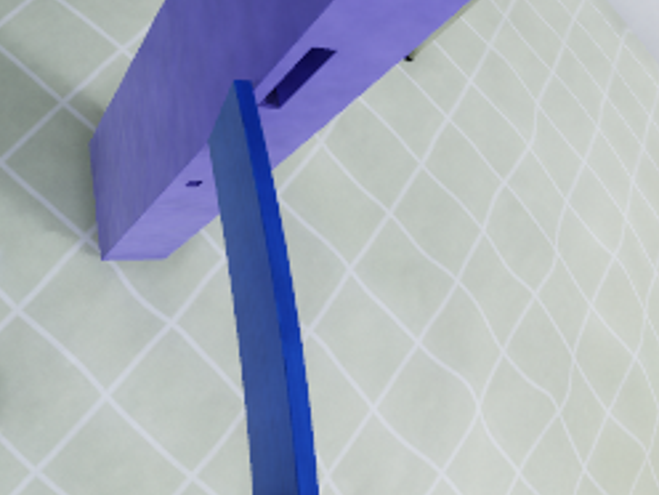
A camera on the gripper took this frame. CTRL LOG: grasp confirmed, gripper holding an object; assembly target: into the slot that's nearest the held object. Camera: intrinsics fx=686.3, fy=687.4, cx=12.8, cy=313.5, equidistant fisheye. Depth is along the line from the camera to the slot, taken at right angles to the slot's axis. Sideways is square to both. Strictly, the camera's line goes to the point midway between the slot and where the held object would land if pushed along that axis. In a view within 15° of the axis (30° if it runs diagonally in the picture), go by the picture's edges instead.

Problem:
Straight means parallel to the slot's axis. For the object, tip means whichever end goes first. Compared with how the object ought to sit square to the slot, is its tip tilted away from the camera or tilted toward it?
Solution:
Away from the camera

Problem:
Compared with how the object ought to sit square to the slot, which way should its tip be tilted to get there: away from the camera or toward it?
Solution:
Toward it

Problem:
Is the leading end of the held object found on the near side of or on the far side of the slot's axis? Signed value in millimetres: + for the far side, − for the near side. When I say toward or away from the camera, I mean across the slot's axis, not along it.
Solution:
4.0

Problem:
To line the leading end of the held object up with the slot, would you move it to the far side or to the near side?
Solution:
near side

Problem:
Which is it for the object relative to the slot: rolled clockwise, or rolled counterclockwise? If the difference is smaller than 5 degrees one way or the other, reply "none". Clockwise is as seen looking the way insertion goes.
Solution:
counterclockwise

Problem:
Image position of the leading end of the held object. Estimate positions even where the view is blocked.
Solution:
(228, 112)

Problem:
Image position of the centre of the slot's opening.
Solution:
(294, 80)

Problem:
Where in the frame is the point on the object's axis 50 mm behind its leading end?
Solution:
(266, 335)

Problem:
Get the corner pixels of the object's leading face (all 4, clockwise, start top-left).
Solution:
(232, 78), (251, 79), (223, 141), (207, 141)

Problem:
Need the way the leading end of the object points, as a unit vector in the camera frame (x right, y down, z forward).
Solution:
[-0.03, -0.95, 0.31]

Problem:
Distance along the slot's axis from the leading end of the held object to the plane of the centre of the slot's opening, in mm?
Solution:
2.6 mm

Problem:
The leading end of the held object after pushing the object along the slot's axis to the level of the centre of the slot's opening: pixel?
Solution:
(225, 101)

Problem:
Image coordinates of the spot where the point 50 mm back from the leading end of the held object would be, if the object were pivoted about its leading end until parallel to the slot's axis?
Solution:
(263, 342)
